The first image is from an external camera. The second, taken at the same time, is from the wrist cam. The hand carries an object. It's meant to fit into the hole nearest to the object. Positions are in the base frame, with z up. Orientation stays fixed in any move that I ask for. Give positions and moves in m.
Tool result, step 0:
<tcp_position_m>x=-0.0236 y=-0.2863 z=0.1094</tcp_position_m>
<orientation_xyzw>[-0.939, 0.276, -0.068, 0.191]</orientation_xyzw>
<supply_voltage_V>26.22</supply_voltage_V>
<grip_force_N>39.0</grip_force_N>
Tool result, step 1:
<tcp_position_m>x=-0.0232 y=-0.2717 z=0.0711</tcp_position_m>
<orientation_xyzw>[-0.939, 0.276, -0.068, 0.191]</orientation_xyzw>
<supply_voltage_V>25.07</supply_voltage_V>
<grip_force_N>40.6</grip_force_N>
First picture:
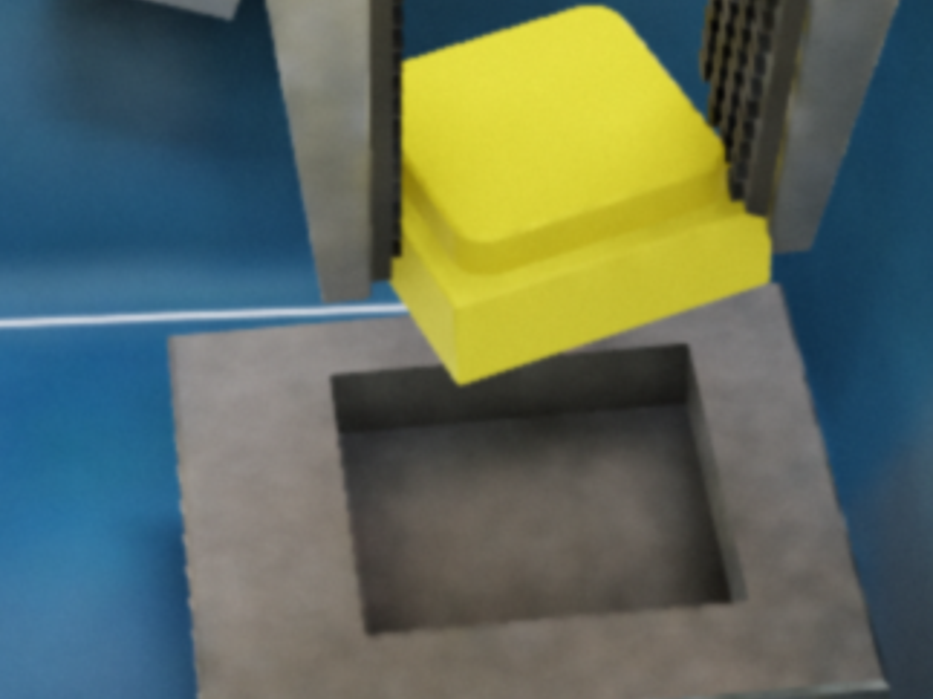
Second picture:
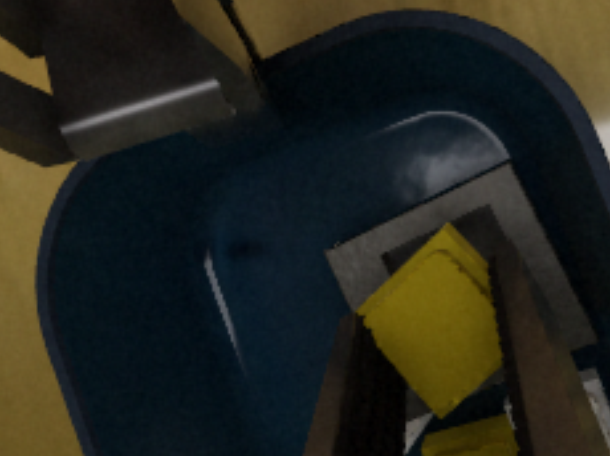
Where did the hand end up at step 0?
x=-0.0236 y=-0.2863 z=0.1094
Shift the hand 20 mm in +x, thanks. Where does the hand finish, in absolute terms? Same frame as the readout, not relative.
x=-0.0032 y=-0.2717 z=0.0711
